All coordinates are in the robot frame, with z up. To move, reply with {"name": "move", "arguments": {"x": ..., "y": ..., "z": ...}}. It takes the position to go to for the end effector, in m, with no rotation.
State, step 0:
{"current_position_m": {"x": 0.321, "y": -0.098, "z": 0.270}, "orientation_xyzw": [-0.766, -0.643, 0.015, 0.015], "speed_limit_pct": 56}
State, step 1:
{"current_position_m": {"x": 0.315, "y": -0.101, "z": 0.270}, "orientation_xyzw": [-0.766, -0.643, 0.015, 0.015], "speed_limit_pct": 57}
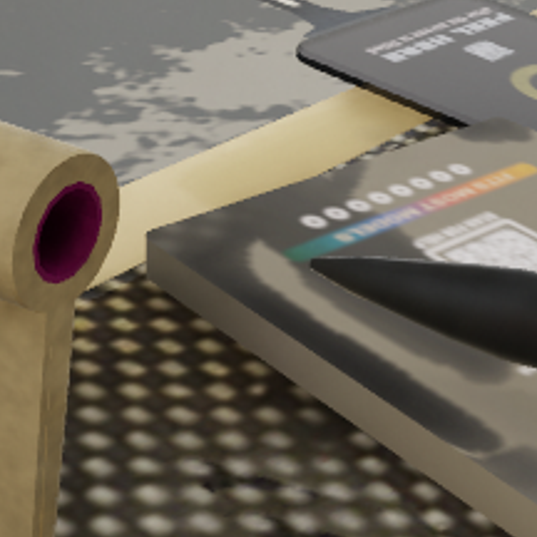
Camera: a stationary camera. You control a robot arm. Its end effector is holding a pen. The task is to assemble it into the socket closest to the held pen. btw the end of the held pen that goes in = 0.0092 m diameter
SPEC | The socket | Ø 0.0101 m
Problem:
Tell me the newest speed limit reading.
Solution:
57%
